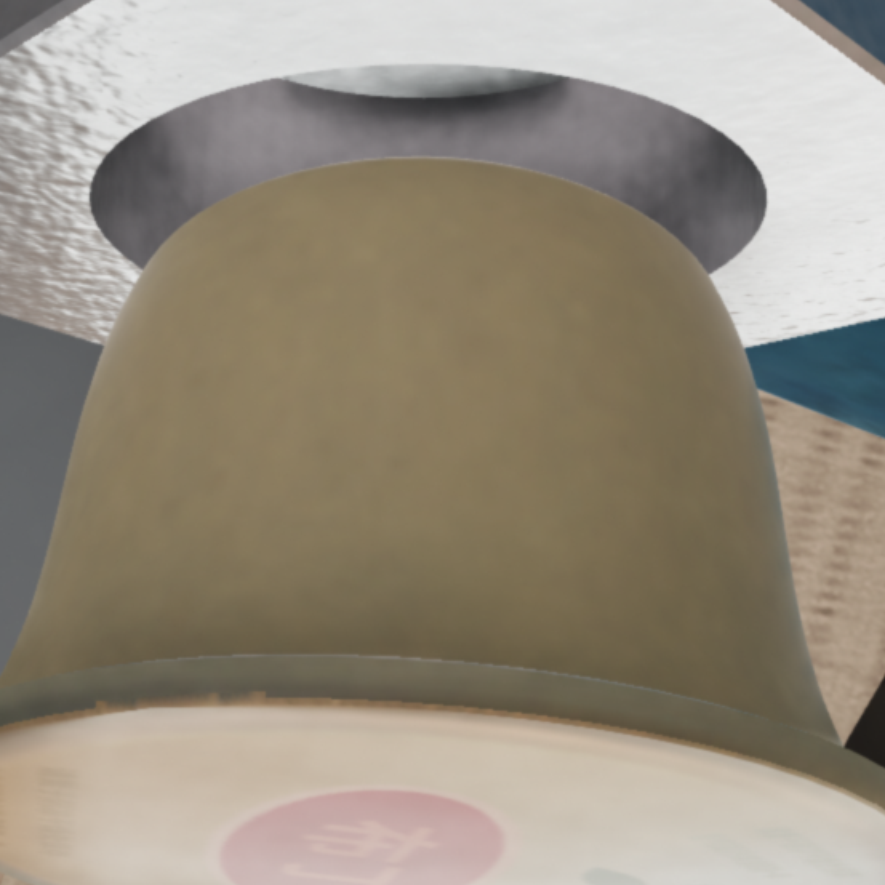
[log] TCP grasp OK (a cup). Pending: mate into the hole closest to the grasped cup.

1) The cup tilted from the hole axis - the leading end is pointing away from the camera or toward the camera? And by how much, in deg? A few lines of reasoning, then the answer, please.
If it were straight, the cup would be seen about 71° from end-on
It's seen about 57° from end-on
Its rear end leans 71 - 57 = 14° toward the camera, so its leading end points away from the camera
=> Away, 14°

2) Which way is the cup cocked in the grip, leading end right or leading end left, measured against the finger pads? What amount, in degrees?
Left, 1°

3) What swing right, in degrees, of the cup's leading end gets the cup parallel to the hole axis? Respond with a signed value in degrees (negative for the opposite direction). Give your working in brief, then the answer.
Leading end at (421, 327)
50 mm back along its center line: (397, 865)
If it were straight, that would be at (408, 881)
The difference has a component of 10.7 px left
At about 12.3 px/mm, that's 10.7 / 12.3 = 0.9 mm
Its rear end leans asin(0.9 / 50) = 1° that way, so its leading end points right
=> -1
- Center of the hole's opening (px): (419, 226)
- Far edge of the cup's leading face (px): (417, 460)
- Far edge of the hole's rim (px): (417, 332)
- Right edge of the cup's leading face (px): (714, 336)
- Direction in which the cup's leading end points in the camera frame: [0.09, -0.87, 0.48]
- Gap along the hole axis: 10.1 mm
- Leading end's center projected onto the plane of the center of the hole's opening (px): (424, 227)
